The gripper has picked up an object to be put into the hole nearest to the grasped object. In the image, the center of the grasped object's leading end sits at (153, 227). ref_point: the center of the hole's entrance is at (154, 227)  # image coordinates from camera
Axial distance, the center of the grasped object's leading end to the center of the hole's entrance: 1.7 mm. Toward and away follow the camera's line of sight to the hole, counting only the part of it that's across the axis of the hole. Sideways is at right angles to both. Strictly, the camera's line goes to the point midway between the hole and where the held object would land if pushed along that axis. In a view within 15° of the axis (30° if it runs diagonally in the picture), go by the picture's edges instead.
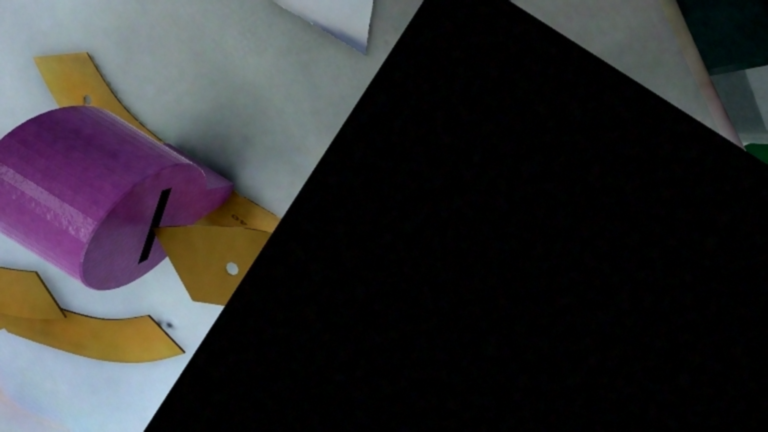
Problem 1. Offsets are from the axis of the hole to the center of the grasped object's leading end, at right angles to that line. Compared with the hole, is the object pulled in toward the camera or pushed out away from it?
Pulled in
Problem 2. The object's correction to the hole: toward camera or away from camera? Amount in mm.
Away from camera, 3.9 mm.
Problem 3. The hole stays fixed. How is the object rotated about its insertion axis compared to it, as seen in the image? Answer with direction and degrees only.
clockwise 8 degrees
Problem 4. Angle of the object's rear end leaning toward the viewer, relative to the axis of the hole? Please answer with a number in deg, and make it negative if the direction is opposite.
-1
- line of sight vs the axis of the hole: 64°
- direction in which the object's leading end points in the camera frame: [-0.84, -0.54, -0.01]
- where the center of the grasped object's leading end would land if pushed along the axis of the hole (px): (149, 224)
